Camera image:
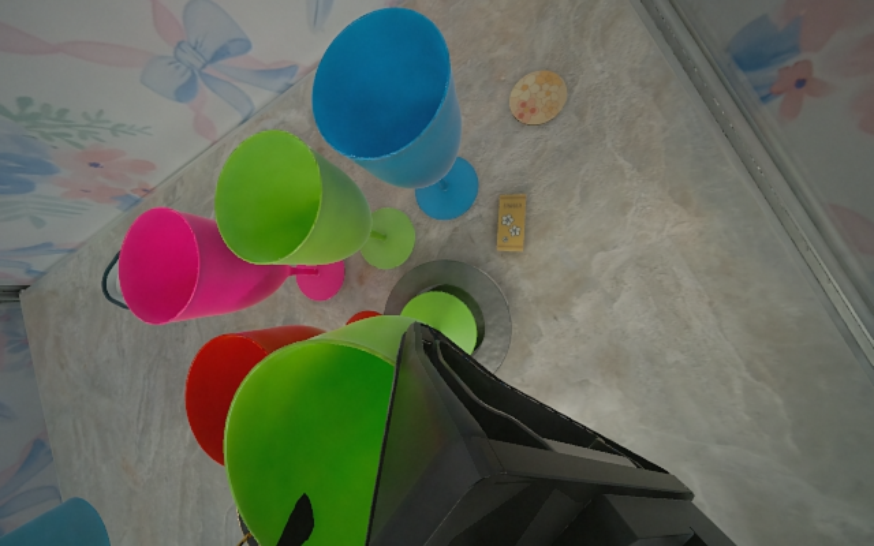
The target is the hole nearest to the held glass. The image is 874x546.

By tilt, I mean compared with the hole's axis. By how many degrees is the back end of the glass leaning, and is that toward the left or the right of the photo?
4°, toward the right.

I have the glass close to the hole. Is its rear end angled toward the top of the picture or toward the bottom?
Bottom

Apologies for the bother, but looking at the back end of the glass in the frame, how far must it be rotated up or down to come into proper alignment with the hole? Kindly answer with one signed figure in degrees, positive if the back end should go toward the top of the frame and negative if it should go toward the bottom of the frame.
+4°

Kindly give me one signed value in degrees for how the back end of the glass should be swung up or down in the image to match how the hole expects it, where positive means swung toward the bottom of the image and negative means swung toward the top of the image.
-4°

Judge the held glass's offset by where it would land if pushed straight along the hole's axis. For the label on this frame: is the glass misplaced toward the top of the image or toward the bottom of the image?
Bottom

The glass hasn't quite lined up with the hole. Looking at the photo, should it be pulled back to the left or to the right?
It should be pulled back to the right.

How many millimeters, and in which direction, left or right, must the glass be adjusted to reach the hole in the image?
3.3 mm, right
